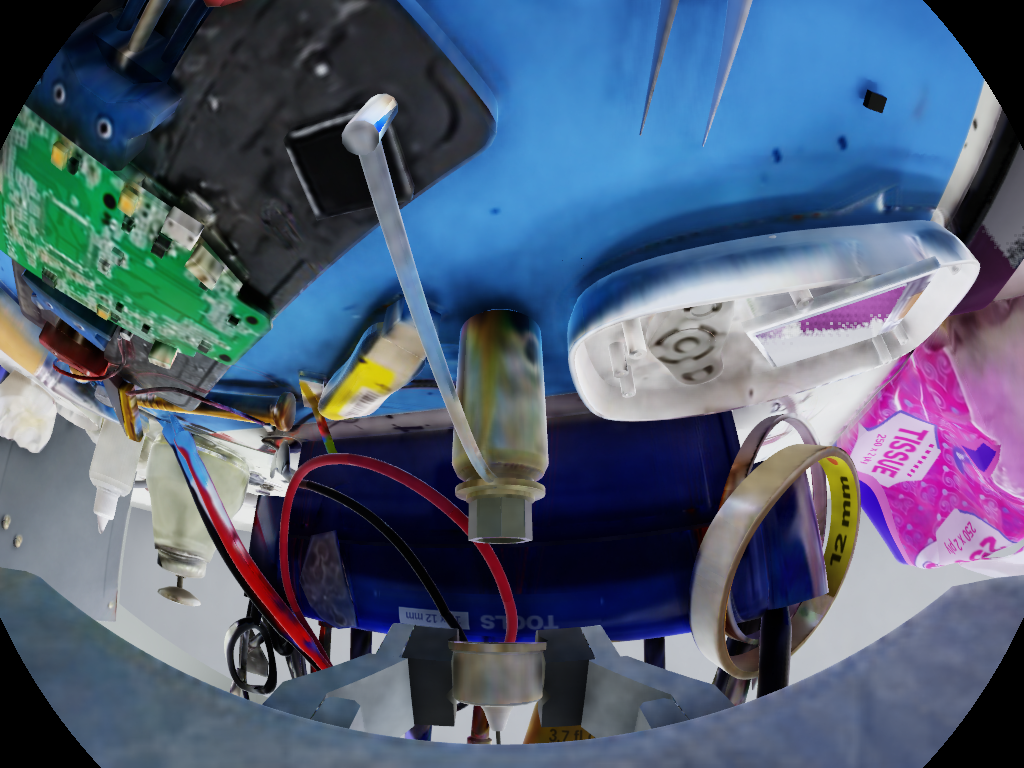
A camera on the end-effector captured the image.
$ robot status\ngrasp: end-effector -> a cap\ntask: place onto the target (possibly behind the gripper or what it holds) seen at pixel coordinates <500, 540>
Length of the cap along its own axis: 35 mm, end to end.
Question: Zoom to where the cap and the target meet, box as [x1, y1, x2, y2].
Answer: [350, 420, 690, 760]
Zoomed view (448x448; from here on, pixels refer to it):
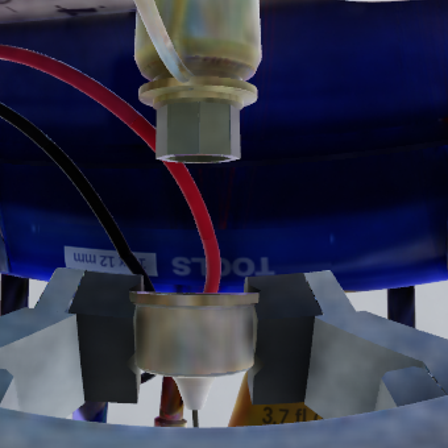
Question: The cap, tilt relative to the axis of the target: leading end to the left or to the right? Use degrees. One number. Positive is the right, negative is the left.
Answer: 0.6
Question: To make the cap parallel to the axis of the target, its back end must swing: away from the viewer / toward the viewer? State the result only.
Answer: away
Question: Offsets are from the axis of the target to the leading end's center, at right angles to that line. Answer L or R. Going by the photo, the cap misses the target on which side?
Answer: L
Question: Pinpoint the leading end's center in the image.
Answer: [194, 294]
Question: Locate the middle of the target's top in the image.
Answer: [198, 158]
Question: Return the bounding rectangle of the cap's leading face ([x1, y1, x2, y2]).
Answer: [129, 291, 258, 295]
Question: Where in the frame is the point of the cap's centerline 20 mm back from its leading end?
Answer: [194, 412]
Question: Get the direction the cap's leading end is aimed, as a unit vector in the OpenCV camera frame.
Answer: [-0.01, -0.80, 0.60]
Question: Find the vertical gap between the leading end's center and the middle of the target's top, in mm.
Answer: 22.3 mm
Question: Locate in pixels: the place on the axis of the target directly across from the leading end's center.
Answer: [199, 292]
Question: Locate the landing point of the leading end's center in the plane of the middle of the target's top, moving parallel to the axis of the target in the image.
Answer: [193, 157]
